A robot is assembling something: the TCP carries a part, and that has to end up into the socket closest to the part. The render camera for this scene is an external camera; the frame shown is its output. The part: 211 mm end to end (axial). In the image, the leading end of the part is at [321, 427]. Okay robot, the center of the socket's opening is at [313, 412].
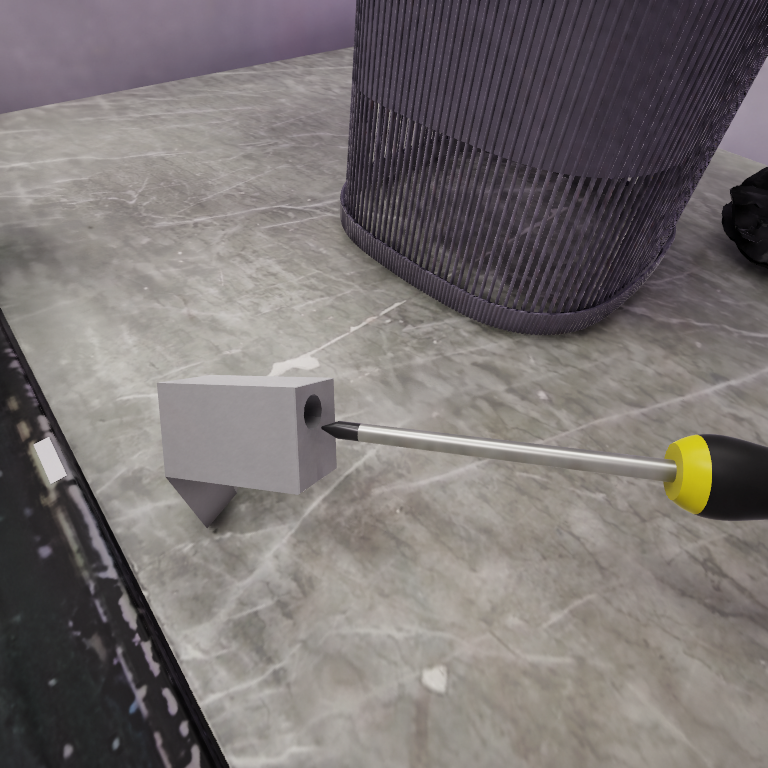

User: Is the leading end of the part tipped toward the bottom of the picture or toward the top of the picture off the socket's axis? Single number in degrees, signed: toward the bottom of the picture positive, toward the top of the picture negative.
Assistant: -2.6
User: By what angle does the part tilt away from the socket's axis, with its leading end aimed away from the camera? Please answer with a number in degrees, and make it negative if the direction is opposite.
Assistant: -3.3
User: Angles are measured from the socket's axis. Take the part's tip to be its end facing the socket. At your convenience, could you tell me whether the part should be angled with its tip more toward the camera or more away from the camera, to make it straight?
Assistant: Away
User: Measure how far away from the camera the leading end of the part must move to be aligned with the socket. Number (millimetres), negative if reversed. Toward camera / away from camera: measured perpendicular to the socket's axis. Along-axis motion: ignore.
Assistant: -0.9
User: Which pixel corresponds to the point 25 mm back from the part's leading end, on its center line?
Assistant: [393, 436]
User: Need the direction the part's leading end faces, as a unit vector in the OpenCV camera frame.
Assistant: [-0.95, -0.08, 0.30]
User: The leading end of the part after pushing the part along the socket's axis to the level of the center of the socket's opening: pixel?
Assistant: [313, 427]
